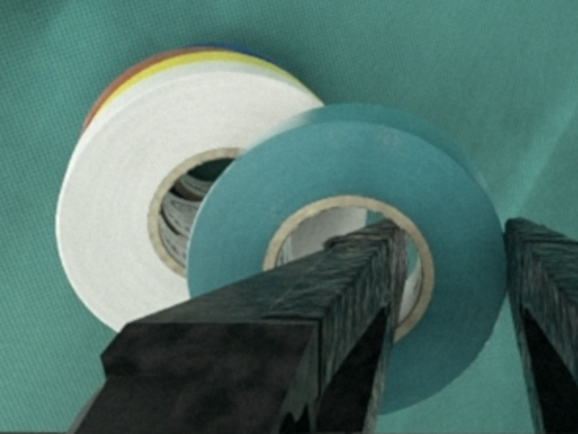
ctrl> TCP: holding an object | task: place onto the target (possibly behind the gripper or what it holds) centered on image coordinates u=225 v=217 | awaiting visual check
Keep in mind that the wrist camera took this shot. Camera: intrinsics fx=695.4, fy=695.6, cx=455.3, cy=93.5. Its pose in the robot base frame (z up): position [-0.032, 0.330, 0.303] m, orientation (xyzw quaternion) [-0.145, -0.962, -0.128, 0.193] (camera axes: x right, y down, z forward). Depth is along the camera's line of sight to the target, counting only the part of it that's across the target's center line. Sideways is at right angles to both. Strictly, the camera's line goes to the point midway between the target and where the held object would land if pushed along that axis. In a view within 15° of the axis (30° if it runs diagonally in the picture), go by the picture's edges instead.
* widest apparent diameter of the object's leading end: 288 px
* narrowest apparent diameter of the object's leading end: 269 px
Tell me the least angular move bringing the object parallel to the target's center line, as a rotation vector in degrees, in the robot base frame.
[-7, -20, 0]
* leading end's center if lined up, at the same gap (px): (237, 253)
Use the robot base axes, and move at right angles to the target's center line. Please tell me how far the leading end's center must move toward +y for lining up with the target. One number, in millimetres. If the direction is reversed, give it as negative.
-9
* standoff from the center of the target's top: 24 mm
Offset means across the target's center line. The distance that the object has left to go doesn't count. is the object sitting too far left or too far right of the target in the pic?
too far right
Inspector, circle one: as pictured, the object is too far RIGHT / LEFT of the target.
Right
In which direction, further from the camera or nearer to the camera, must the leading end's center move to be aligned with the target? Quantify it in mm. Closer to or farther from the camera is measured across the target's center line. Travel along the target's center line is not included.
nearer, 13 mm
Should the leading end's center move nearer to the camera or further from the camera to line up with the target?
nearer
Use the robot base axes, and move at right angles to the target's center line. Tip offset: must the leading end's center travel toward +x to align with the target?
yes
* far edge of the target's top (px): (289, 330)
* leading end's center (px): (356, 242)
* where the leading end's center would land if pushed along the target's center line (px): (332, 209)
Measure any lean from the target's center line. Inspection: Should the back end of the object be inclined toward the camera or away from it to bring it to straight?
The back end should be inclined 10° away from the camera.
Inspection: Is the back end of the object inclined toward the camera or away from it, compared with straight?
The back end is inclined 10° toward the camera.
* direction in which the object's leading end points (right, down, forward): [-0.06, -0.18, 0.98]
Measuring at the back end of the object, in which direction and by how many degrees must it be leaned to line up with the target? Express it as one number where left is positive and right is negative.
-19°
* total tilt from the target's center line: 21°
